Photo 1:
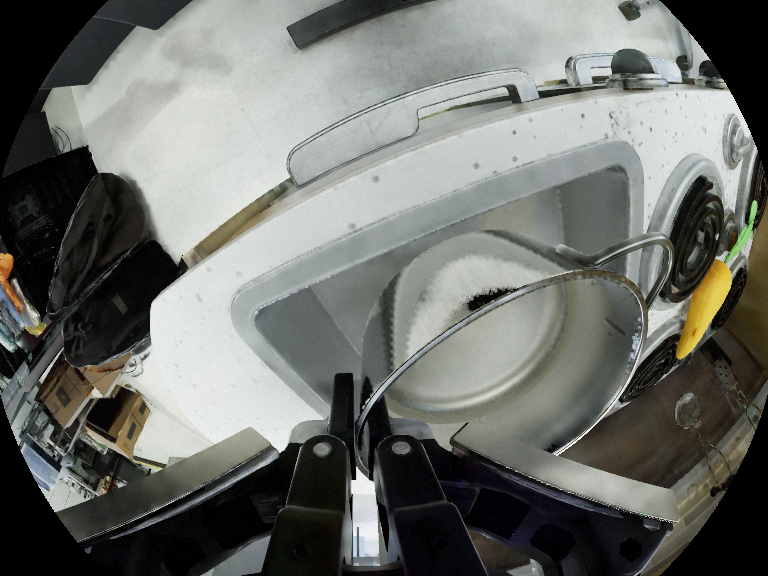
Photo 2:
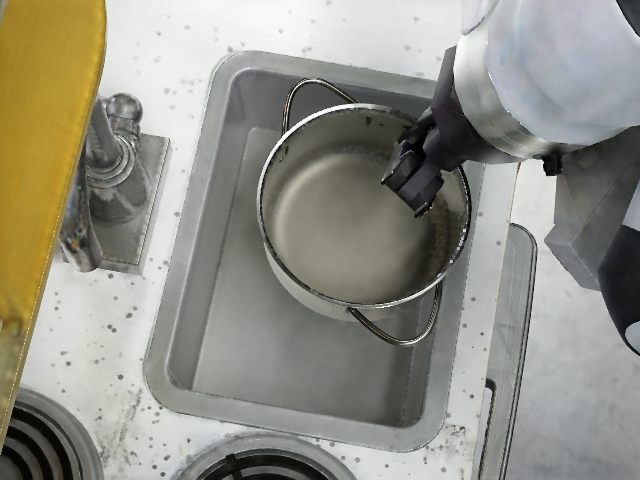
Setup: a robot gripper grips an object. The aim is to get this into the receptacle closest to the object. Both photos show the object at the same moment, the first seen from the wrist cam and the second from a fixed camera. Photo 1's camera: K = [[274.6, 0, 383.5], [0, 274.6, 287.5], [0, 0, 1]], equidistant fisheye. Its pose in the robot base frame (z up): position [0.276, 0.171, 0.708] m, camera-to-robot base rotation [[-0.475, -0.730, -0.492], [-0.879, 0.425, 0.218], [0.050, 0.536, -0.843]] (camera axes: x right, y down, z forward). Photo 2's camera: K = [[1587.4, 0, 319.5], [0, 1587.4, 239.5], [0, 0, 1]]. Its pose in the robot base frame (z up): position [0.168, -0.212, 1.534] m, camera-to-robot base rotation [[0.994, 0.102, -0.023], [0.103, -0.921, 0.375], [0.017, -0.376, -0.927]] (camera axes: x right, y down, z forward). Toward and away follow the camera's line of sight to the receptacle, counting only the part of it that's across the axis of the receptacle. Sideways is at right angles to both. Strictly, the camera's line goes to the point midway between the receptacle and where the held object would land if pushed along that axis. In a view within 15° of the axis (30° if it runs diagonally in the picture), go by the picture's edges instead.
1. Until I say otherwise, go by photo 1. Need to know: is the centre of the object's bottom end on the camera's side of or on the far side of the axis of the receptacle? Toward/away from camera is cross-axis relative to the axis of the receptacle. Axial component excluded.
camera's side

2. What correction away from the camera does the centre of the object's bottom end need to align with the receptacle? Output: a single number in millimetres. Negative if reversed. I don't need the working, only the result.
20

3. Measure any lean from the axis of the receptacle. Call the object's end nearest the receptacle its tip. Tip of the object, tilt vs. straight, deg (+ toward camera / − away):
-2.9°

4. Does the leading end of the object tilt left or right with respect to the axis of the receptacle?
left

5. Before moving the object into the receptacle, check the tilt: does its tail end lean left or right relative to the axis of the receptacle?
right

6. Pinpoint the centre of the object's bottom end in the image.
(472, 333)

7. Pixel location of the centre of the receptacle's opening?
(483, 345)

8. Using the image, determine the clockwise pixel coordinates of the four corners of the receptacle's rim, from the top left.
(243, 316), (628, 160), (611, 349), (371, 442)

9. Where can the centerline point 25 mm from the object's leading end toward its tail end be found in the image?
(490, 365)

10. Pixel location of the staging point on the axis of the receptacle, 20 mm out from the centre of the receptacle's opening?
(494, 370)

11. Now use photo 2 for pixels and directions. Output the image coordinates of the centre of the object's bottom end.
(355, 234)

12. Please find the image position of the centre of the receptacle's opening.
(323, 239)

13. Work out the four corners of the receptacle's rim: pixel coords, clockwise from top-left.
(236, 64), (472, 104), (418, 431), (163, 385)

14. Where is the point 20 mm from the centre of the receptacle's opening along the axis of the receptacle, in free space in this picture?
(324, 227)

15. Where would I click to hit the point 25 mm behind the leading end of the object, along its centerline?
(359, 222)

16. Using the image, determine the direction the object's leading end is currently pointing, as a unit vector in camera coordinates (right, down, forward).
[-0.06, 0.29, 0.95]

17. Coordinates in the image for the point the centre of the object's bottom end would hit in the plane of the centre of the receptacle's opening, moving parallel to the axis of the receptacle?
(355, 238)

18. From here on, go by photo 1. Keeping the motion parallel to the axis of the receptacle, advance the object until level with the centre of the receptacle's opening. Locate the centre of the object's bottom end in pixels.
(469, 326)

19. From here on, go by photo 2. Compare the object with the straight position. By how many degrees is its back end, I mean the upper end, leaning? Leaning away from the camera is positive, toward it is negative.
-4.8°

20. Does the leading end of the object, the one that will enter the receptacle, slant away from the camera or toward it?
away

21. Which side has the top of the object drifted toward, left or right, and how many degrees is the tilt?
Right, 2.9°
